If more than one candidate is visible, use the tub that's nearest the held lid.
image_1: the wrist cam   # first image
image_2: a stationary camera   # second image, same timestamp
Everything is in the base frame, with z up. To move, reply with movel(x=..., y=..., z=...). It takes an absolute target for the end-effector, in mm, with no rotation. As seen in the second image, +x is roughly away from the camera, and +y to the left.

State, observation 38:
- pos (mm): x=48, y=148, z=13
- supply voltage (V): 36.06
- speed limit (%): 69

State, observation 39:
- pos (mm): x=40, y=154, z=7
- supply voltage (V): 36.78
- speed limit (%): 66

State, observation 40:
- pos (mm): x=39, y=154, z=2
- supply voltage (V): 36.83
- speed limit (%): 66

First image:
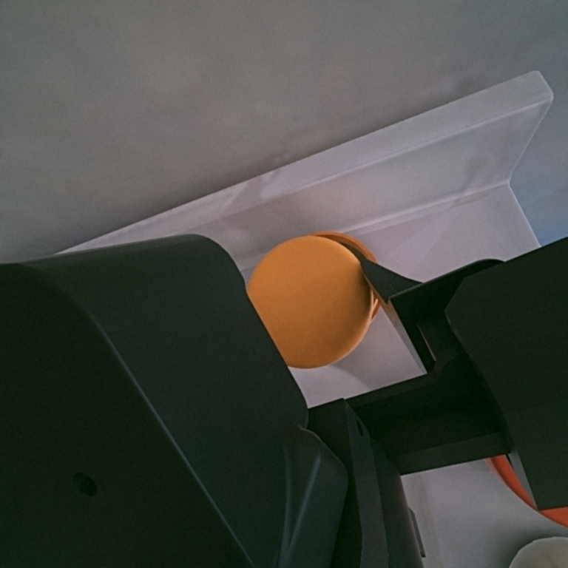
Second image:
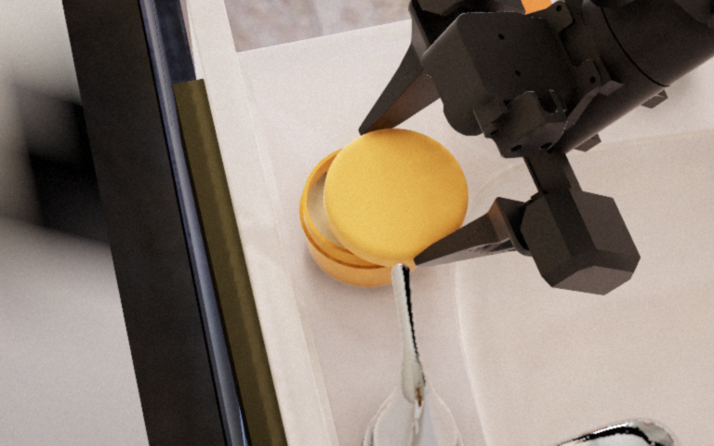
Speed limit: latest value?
66%
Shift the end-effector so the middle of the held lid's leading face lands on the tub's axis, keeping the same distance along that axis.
movel(x=46, y=167, z=2)
